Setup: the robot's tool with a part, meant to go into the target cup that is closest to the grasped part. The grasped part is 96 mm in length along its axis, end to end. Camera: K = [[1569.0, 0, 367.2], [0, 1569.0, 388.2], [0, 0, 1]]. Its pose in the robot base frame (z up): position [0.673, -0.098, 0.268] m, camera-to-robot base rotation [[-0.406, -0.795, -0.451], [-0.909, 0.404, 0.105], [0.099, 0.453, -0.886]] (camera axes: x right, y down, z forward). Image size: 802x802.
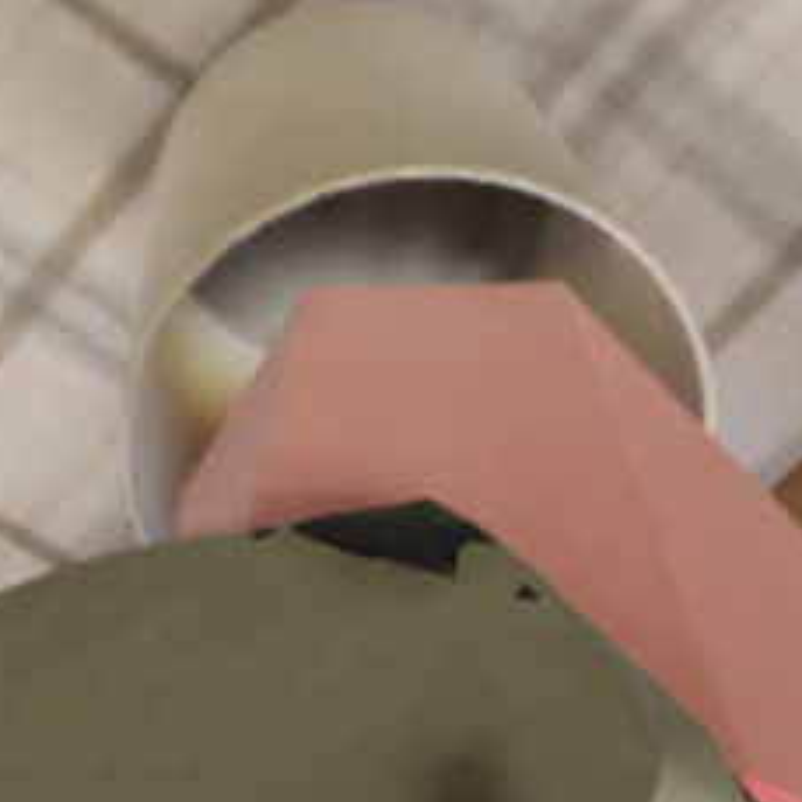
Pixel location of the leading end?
[427, 482]
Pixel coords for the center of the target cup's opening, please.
[419, 452]
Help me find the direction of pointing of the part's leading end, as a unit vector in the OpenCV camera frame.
[-0.12, -0.43, 0.90]
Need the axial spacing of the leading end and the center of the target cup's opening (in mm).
13.5 mm
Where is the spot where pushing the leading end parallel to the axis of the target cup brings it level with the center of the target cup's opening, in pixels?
[412, 425]
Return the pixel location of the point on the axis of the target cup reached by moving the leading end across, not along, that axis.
[435, 510]
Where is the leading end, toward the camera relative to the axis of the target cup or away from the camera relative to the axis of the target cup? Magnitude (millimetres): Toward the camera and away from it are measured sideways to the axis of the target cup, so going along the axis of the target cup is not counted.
Toward, 3.9 mm
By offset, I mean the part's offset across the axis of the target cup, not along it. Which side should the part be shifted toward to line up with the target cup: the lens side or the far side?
the far side
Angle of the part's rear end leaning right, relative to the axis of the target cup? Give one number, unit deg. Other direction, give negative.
1
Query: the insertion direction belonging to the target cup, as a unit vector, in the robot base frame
[0.00, 0.00, -1.00]
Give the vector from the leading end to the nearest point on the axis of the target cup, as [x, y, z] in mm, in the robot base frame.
[-3.8, 0.7, 0.0]
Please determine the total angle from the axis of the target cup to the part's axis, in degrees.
2 degrees
